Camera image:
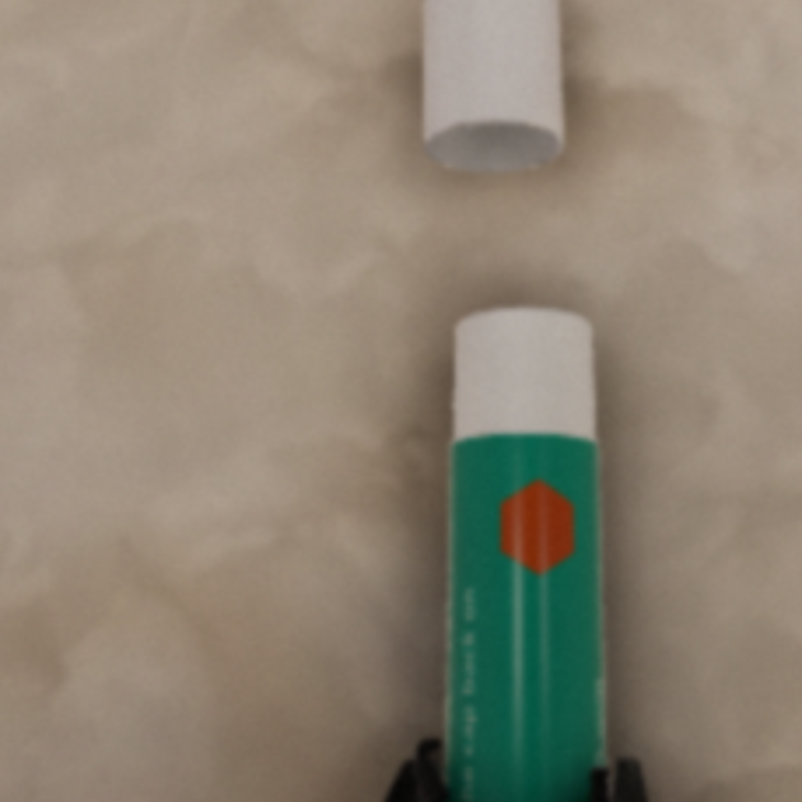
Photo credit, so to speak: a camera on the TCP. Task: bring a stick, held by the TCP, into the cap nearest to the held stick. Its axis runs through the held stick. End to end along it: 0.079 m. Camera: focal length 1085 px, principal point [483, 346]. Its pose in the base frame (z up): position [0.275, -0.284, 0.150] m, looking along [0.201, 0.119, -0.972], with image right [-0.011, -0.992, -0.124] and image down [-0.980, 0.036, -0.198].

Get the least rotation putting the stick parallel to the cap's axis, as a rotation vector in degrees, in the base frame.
[0, -4, 0]
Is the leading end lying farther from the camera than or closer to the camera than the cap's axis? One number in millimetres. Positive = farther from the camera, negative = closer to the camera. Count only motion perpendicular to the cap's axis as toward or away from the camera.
-1.8
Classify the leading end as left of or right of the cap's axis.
right
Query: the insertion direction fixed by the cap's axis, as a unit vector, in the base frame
[1.00, 0.00, 0.00]
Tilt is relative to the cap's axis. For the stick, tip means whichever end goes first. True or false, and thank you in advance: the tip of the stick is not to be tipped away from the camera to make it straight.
True
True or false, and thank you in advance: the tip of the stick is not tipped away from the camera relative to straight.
False
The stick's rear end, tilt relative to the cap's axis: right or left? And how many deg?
left, 1°
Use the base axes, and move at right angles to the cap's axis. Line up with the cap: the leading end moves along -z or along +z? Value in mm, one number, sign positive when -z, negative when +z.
1.4
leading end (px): [523, 327]
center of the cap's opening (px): [493, 147]
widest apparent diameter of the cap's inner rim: 131 px
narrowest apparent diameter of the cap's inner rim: 50 px
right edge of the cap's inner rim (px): [560, 146]
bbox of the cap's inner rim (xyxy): [427, 121, 558, 171]
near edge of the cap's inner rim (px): [492, 120]
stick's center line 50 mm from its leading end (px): [525, 728]
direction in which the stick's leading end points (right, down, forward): [0.01, -0.96, 0.27]
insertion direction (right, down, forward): [-0.01, -0.98, 0.20]
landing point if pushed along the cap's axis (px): [520, 142]
